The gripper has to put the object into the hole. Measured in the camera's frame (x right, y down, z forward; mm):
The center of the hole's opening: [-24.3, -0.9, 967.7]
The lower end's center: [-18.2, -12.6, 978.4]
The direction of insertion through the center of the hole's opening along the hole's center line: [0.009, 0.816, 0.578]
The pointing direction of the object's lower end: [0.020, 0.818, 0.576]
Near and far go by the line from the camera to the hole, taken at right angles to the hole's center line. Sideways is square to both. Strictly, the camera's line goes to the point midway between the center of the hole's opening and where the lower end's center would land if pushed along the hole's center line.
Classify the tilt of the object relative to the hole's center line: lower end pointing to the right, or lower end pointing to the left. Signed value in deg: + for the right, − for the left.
1
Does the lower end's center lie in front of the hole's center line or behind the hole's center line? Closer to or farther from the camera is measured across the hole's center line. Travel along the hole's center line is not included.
Behind
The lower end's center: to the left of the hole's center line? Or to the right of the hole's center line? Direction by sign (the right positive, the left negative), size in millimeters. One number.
6.6
